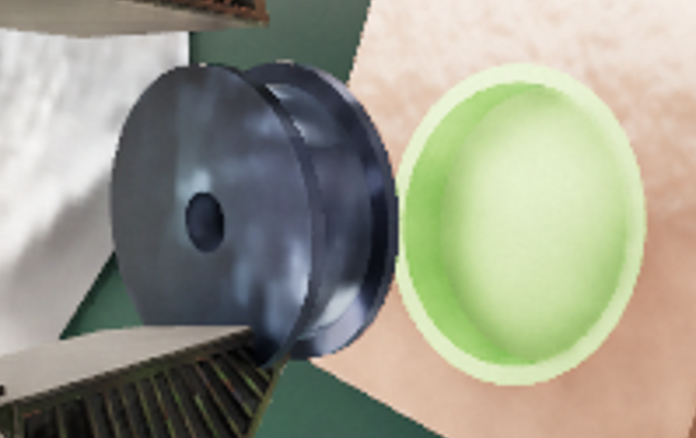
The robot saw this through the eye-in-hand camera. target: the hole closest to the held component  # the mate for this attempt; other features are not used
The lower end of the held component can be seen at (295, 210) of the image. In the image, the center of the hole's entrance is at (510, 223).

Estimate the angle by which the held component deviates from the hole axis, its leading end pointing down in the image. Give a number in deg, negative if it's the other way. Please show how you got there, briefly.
Leading end at (295, 210)
10 mm back along its center line: (232, 218)
If it were straight, that would be at (236, 208)
The difference has a component of 10.2 px down in the image
At about 7.67 px/mm, that's 10.2 / 7.67 = 1.3 mm
Its tail end leans asin(1.3 / 10) = 7° that way, so its leading end points up in the image
Answer: -7
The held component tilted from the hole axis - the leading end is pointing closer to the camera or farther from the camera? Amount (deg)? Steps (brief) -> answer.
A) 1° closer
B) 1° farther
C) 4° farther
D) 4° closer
If it were straight, the held component would be seen about 47° from end-on
It's seen about 51° from end-on
Its tail end leans 51 - 47 = 4° farther from the camera, so its leading end points closer to the camera
Answer: D
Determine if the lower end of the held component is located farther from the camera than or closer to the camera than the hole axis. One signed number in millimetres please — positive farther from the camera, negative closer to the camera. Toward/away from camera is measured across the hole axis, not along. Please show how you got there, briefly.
Leading end at (295, 210), hole at (510, 223)
Gap along the axis ≈ 31.1 mm
Pushed straight in, it lands at (448, 216)
Its miss has a component of 62.4 px farther from the camera
Scale that way ≈ 5.08 px/mm
Offset = 62.4 / 5.08 = 12.3 mm
Answer: 12.3
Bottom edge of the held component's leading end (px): (304, 357)
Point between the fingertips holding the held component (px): (202, 219)
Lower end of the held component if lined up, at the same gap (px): (361, 218)
